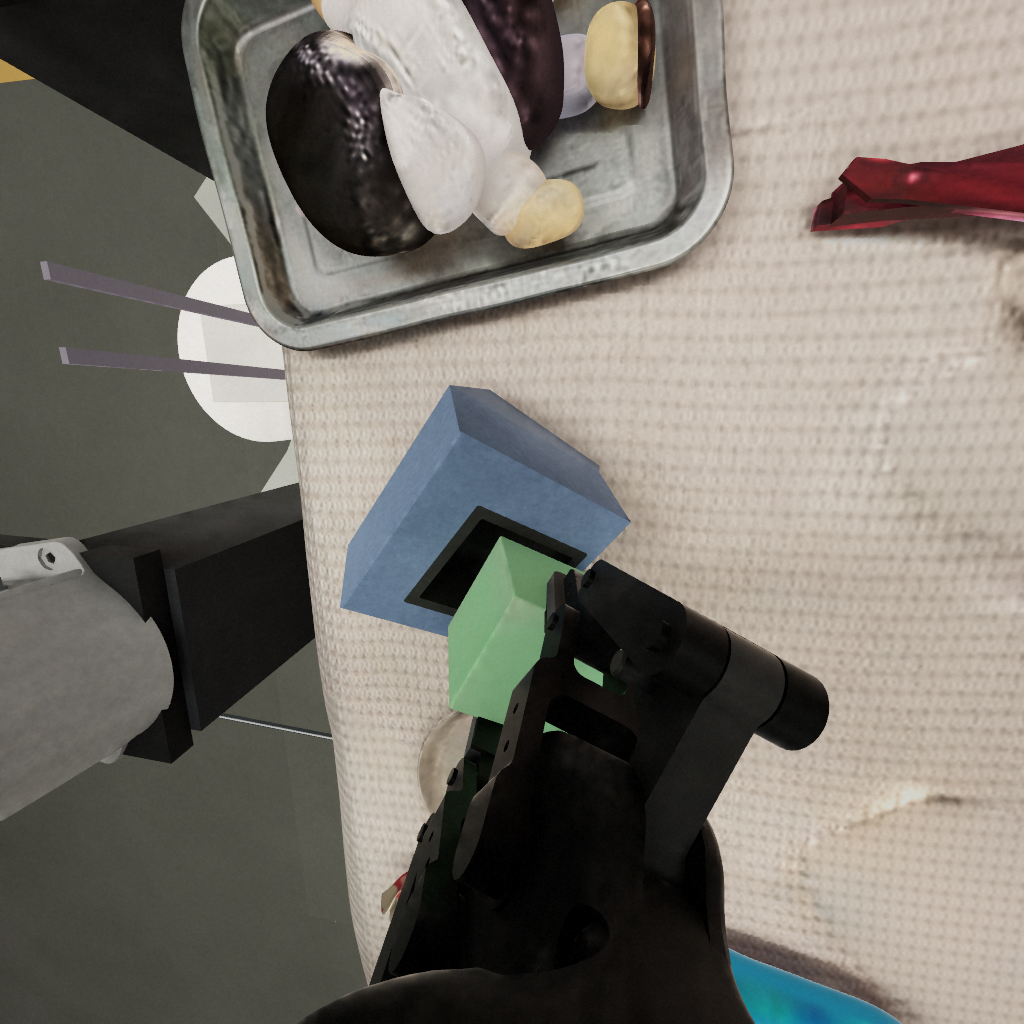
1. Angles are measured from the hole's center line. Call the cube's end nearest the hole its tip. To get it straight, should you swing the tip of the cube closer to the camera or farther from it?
closer

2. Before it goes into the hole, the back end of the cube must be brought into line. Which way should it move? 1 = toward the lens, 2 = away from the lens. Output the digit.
2

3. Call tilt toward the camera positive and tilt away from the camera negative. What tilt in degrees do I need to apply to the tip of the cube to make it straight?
+17°

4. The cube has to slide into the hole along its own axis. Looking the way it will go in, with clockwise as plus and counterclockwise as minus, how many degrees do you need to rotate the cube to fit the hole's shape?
+5°

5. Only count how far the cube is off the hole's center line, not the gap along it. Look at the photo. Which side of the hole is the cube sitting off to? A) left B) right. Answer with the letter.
B

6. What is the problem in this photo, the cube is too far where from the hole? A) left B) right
B

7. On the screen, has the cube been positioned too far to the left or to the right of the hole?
It has been positioned too far to the right.

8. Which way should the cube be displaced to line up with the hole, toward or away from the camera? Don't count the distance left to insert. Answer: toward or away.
toward

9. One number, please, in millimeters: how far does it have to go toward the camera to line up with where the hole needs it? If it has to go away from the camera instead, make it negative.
+7.0 mm

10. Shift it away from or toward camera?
Toward
